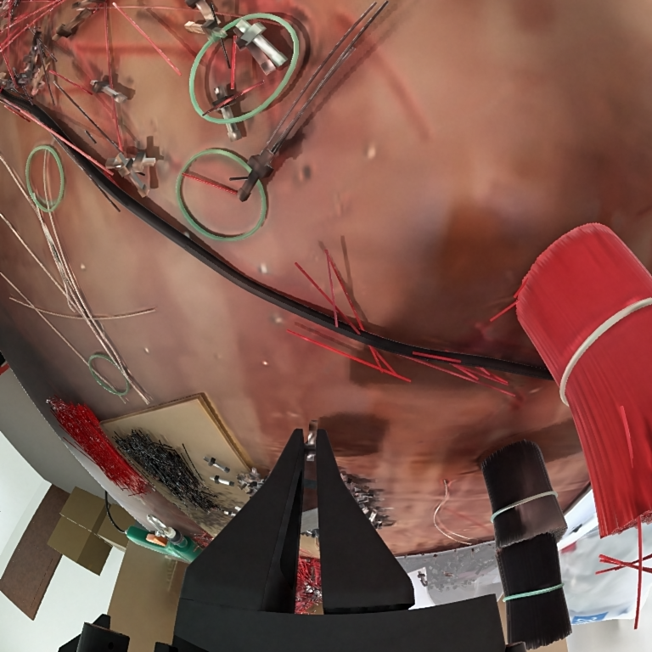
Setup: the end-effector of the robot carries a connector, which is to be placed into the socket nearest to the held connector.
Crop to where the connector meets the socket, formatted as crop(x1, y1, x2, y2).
crop(260, 420, 390, 550)
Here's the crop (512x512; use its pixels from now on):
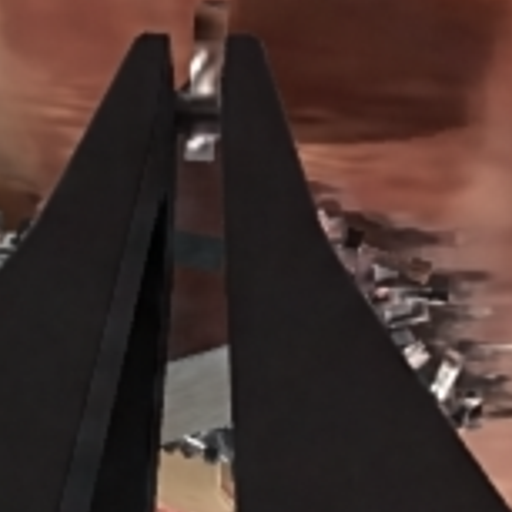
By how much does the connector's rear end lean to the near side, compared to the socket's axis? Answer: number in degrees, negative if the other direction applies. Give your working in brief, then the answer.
If it were straight, the connector would be seen about 32° from end-on
It's seen about 50° from end-on
Its rear end leans 50 - 32 = 18° to the far side, so its leading end points to the near side
So: -18
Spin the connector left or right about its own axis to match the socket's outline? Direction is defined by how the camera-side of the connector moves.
left
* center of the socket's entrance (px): (188,249)
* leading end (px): (199,156)
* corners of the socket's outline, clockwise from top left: (158,226), (225,238), (219,273), (151,260)
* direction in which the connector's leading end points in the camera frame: [-0.09, 0.95, 0.29]
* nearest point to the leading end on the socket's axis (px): (200,155)
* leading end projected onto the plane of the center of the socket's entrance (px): (187,250)
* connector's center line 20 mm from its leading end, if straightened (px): (212,50)
